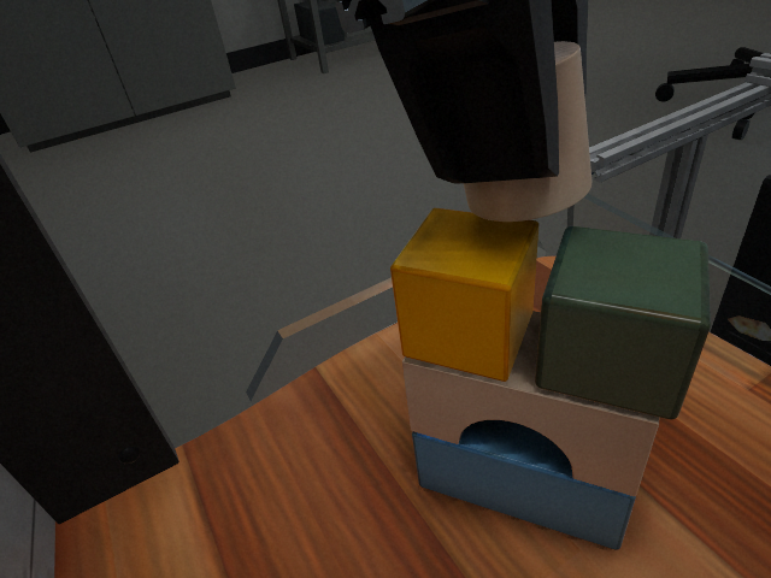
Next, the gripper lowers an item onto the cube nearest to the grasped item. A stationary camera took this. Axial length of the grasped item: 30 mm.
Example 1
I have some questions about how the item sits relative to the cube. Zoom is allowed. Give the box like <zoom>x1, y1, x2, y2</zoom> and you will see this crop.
<zoom>240, 20, 710, 490</zoom>
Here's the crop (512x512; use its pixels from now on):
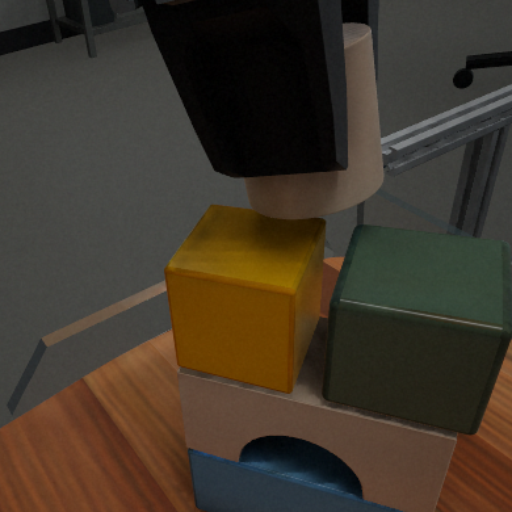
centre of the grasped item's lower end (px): (314, 188)
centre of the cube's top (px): (247, 240)
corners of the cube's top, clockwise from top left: (210, 201), (328, 216), (295, 290), (161, 267)
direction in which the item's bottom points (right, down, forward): [0.28, 0.81, 0.51]
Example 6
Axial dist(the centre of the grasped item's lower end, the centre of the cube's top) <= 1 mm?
no
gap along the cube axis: 6.4 mm
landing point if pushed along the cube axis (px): (312, 213)
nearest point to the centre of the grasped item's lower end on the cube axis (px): (246, 215)
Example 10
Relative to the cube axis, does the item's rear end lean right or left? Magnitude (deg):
left, 10°
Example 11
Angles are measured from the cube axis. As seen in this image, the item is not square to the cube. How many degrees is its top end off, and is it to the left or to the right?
10 degrees, to the left
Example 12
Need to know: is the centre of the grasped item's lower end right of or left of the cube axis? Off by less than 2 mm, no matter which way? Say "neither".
right
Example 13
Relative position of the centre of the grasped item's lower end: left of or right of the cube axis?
right
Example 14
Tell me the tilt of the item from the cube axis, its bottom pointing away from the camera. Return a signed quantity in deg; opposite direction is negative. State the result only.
-4
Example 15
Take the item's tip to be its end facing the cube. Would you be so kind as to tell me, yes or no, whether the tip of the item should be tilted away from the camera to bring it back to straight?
Yes
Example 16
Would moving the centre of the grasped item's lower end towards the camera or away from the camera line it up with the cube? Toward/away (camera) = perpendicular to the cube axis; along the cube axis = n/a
towards
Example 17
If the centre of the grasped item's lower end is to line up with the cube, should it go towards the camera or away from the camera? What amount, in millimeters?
towards, 11.1 mm
